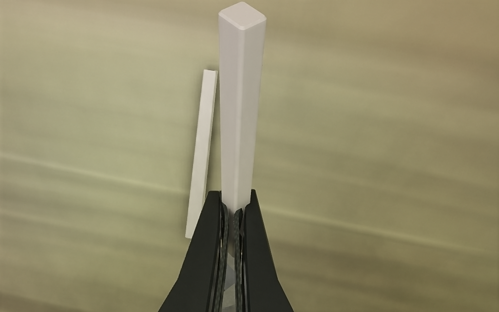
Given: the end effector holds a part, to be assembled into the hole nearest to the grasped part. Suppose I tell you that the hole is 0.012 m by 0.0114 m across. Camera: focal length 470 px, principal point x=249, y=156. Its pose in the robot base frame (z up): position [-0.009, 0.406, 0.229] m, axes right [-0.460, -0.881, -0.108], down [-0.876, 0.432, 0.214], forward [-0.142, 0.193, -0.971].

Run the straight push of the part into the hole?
No. Tilt the part's rear end 3° away from the viewer, pivoting on its leading end. Move the part 4.9 mm to the left and 6.2 mm away from the viewer. Then guide it straight in.
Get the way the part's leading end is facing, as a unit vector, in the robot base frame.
[-0.66, 0.47, -0.59]
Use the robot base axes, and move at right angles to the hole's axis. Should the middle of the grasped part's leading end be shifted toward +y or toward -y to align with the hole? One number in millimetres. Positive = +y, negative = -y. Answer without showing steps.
3.2
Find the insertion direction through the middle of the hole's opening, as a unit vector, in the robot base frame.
[-0.69, 0.48, -0.54]
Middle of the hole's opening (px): x=219, y=276
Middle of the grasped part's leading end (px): x=234, y=247
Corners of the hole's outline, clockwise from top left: x=197, y=273, x=221, y=257, x=241, y=278, x=217, y=296
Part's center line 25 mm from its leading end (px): x=235, y=202
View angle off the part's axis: 30°
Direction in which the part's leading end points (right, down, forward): [-0.04, 0.66, 0.75]
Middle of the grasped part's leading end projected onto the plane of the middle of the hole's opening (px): x=232, y=291
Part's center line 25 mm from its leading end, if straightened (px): x=236, y=198
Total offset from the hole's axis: 7.9 mm
